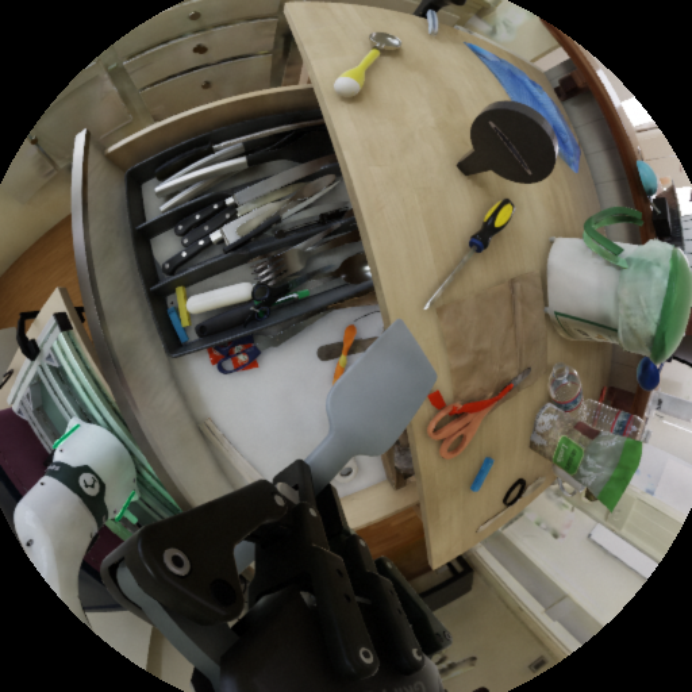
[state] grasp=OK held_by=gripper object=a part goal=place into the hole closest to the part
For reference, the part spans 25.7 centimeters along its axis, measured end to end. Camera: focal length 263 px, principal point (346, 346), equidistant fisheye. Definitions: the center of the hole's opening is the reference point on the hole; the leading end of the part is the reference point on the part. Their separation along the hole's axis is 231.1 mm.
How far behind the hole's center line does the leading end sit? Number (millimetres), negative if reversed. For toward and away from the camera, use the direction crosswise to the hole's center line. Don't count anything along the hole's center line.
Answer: 0

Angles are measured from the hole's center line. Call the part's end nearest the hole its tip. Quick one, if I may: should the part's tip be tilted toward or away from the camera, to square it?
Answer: Toward

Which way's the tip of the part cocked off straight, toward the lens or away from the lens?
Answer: Away

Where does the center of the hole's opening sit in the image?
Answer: (511, 148)

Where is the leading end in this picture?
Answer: (421, 348)

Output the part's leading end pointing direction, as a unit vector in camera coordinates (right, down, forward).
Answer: [0.64, -0.66, 0.39]

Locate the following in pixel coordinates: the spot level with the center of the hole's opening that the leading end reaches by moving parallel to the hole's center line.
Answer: (524, 155)

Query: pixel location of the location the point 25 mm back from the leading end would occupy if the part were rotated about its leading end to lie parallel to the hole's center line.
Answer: (400, 379)
